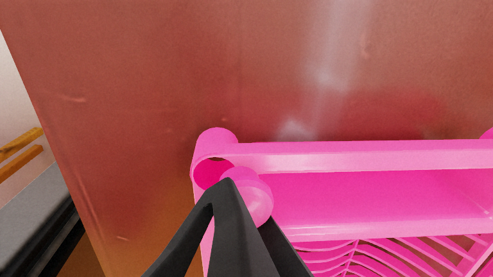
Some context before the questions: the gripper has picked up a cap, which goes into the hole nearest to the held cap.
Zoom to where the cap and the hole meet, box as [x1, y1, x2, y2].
[160, 100, 320, 260]
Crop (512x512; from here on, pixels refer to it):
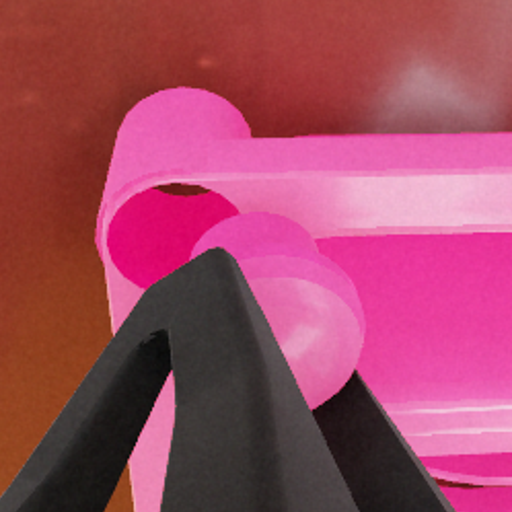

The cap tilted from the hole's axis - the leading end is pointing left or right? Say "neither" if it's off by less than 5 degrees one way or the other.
neither

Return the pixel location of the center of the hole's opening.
(178,241)

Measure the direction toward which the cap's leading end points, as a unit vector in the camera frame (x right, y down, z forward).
[-0.13, -0.43, 0.89]

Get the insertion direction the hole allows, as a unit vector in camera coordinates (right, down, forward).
[-0.07, -0.48, 0.87]

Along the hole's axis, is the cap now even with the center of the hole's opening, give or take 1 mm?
No

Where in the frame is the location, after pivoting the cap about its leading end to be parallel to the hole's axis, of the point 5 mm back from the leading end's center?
(255,288)

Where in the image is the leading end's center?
(254,268)

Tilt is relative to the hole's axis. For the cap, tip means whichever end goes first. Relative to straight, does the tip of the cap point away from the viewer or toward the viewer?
away

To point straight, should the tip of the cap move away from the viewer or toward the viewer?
toward

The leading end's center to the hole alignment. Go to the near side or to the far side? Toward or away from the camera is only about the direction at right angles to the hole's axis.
Near side

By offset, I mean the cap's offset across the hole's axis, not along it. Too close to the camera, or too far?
Too far.

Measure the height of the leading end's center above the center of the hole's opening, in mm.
5 mm

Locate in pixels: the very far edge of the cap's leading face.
(253,319)

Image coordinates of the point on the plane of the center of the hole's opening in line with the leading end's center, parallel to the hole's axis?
(253,249)

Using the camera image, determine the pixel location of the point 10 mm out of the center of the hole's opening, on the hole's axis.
(175,281)
